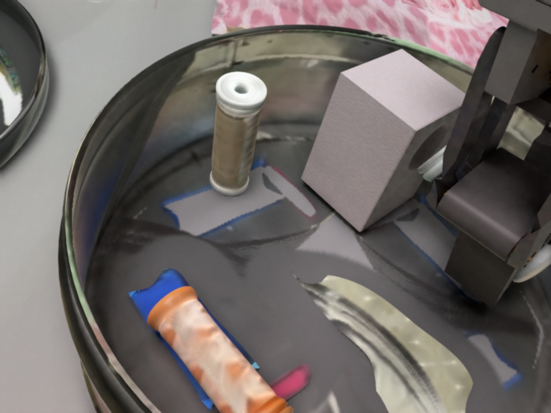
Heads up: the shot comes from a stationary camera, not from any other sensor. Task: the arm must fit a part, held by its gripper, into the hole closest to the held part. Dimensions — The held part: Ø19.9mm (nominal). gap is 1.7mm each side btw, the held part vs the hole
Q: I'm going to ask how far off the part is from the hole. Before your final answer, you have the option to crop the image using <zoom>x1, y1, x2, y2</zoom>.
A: <zoom>331, 90, 551, 310</zoom>
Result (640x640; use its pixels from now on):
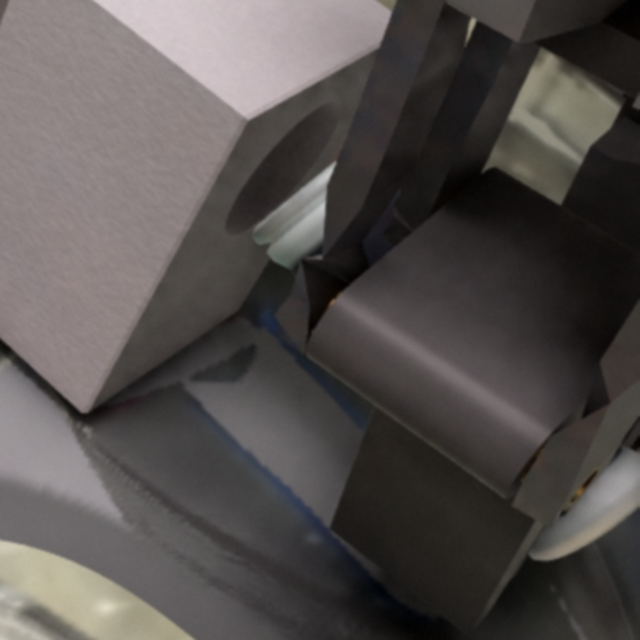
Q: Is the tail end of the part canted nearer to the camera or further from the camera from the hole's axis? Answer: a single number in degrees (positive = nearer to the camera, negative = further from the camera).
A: -12
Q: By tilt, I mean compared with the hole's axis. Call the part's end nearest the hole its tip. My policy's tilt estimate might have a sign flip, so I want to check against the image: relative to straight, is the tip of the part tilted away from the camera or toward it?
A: The tip is tilted toward the camera.
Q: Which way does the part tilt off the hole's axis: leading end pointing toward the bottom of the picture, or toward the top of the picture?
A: up
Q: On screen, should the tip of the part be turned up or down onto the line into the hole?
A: down
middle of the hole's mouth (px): (283, 169)
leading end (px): (306, 186)
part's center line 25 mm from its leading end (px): (428, 325)
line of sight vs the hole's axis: 76°
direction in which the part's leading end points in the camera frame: [-0.62, -0.77, 0.14]
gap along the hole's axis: 4 mm
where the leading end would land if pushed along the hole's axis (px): (284, 169)
